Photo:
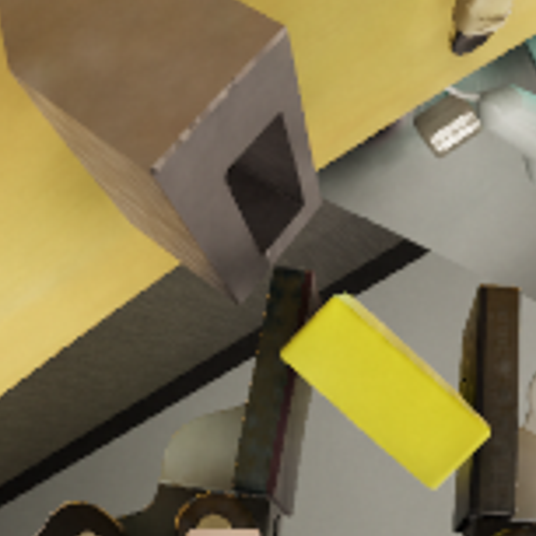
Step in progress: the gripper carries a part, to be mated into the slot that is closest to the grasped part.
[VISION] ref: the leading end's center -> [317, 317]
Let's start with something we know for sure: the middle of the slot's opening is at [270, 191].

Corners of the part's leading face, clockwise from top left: [332, 286], [350, 292], [306, 340], [273, 350]
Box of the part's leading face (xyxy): [273, 286, 350, 350]
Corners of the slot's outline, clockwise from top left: [281, 108], [305, 204], [262, 258], [222, 175]
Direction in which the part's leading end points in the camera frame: [-0.73, -0.68, 0.05]
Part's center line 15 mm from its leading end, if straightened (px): [396, 372]
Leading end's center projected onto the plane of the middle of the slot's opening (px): [216, 245]

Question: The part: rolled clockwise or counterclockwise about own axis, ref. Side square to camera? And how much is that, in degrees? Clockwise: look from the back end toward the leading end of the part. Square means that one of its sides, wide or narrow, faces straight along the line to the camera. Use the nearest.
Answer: 5.3 degrees counterclockwise

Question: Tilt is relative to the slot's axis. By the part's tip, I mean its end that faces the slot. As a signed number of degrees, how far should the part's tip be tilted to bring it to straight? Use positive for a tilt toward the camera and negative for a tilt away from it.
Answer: -8.4°

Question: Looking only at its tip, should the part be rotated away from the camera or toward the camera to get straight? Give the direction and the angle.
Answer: Away from the camera, 8.4°

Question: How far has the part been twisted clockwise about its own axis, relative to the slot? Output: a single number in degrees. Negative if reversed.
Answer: -13.5

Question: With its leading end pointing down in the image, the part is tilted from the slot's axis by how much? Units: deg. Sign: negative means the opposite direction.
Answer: -8.6

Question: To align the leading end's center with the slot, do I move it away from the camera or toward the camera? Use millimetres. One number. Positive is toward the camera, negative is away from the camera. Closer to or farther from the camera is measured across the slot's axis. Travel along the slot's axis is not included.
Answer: -6.0
